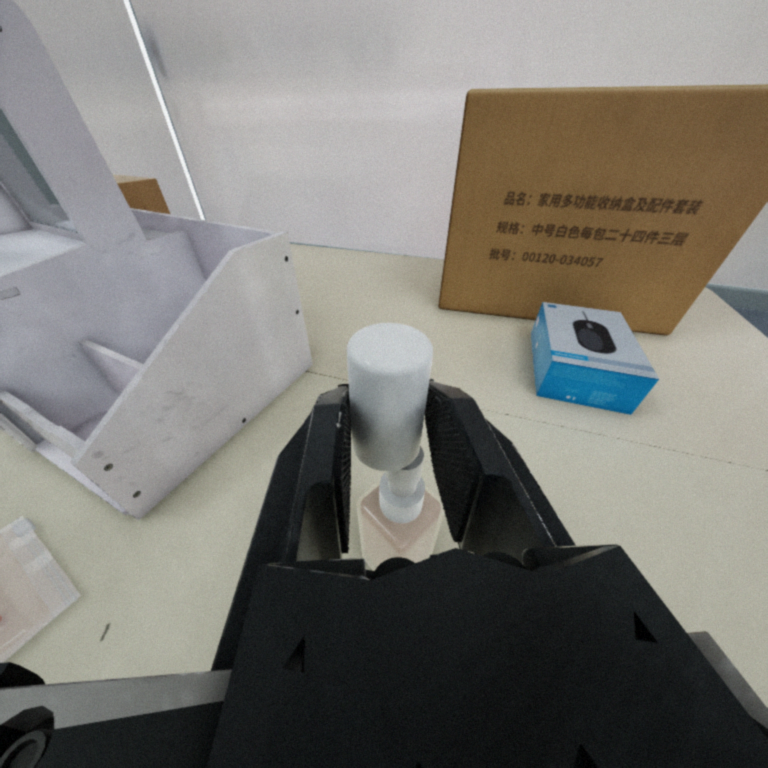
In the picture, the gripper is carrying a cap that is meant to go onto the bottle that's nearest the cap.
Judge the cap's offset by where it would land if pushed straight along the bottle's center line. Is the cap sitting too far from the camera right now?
No

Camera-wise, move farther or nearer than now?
Farther

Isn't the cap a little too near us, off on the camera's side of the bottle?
Yes

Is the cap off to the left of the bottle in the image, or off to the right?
It's off to the left.

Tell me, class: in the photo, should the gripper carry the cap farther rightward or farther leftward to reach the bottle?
It should carry it farther rightward.

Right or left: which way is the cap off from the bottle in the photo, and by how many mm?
Left, 7 mm
